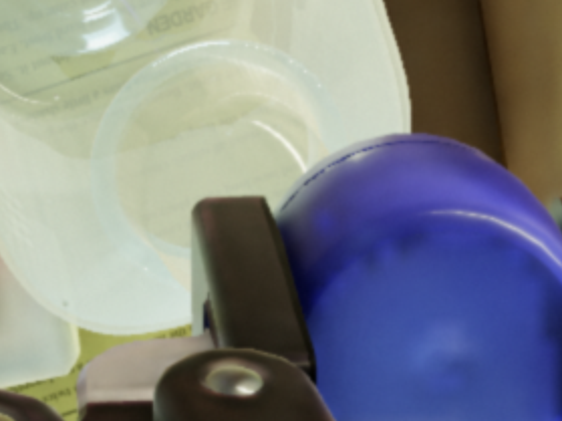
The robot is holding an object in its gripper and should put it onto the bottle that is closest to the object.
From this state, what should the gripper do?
Swing the object's tail end 6 degrees to the right and 3 degrees toward the top of the picture, pivoting on its leading end. Shift the object 0.88 cm to the left and 0.41 cm toward the bottom of the picture. Then slide it straight on.
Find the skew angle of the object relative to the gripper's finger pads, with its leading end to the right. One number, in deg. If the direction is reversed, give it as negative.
-1
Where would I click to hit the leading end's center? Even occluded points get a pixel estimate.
(396, 263)
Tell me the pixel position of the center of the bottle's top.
(251, 217)
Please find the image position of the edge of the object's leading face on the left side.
(254, 264)
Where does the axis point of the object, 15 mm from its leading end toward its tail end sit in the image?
(424, 328)
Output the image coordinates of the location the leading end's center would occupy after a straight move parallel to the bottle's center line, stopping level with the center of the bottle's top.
(327, 179)
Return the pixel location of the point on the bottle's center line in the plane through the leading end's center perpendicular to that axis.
(309, 306)
